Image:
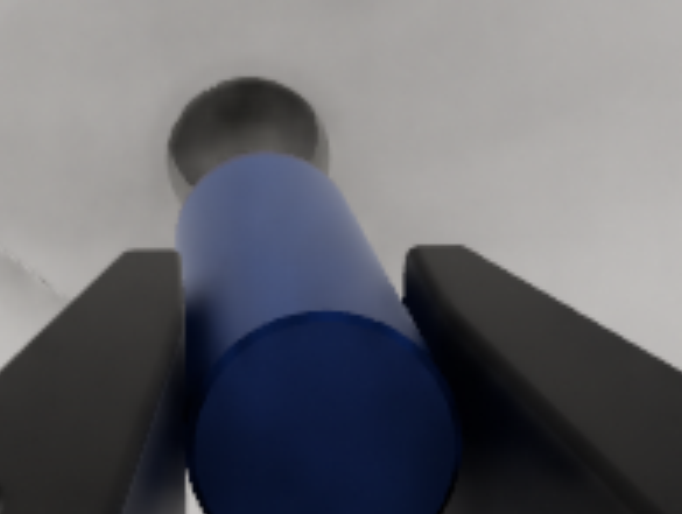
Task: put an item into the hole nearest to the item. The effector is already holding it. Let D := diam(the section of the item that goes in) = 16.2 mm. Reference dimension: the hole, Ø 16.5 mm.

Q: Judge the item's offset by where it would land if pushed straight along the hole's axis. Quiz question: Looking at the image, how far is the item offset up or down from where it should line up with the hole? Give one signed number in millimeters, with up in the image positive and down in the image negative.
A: -3.0 mm
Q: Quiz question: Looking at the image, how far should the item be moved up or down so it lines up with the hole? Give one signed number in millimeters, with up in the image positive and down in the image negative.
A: +3.0 mm
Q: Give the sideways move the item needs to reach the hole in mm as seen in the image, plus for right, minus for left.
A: -0.6 mm
